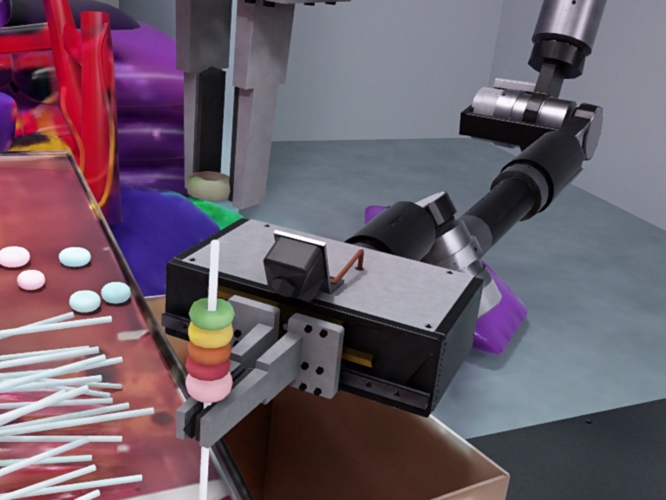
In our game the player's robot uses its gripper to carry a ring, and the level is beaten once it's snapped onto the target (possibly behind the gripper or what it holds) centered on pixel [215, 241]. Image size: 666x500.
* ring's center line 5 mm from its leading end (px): [210, 182]
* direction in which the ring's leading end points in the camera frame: [-0.11, 0.92, 0.38]
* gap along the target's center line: 17.3 mm
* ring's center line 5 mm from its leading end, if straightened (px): [210, 182]
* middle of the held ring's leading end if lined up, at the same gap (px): [217, 199]
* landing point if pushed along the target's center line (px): [207, 237]
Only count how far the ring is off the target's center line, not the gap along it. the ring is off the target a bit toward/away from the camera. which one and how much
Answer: away, 3.5 mm
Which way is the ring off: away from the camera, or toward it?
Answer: away
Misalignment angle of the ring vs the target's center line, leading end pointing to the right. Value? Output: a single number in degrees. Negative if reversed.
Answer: 0
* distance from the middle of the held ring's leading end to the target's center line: 4.6 mm
